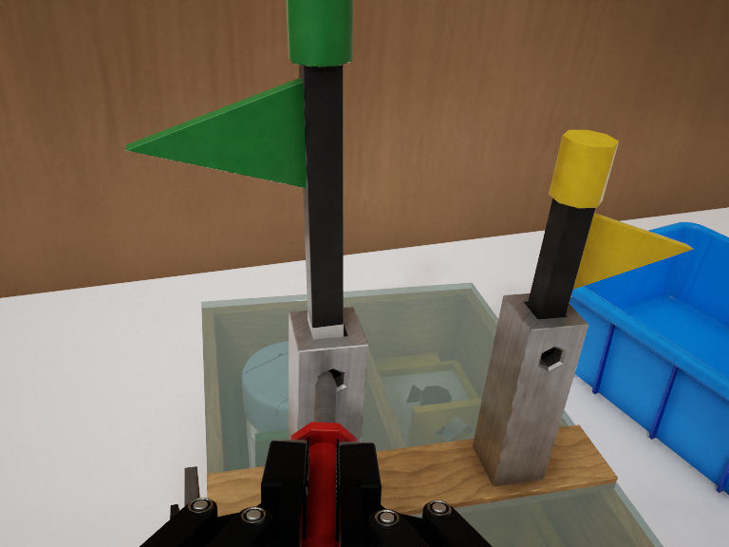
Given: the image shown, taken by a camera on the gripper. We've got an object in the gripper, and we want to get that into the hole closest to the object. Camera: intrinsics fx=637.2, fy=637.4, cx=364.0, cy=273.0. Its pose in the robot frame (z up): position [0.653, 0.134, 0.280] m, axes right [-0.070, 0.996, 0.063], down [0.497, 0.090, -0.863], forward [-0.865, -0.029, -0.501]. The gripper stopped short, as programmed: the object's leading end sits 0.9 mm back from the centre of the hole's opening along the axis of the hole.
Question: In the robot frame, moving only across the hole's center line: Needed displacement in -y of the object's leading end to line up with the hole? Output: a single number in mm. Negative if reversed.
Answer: -2.0
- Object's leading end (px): x=326, y=375
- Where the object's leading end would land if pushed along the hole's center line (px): x=325, y=373
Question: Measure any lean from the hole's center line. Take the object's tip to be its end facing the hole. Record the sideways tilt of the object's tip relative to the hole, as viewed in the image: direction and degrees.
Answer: Right, 12°
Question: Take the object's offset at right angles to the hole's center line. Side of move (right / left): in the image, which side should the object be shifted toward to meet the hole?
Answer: Right
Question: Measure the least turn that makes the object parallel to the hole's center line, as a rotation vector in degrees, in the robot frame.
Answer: [0, 0, 12]
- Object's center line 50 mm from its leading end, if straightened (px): x=367, y=520
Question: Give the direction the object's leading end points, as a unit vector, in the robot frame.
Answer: [-1.00, -0.10, 0.00]
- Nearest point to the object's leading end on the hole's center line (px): x=332, y=383
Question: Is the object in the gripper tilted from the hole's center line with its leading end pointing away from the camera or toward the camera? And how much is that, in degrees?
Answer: Away, 3 deg
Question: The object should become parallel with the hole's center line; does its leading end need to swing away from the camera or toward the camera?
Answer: Toward
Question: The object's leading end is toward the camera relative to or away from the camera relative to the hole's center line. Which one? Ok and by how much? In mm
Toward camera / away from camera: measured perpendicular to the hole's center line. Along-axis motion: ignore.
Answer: Toward, 3.7 mm
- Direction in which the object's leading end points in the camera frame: [-0.03, -0.51, 0.86]
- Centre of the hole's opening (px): x=332, y=381
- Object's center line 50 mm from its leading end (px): x=320, y=524
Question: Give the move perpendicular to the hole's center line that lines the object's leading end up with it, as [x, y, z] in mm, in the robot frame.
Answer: [-0.6, 2.0, -3.3]
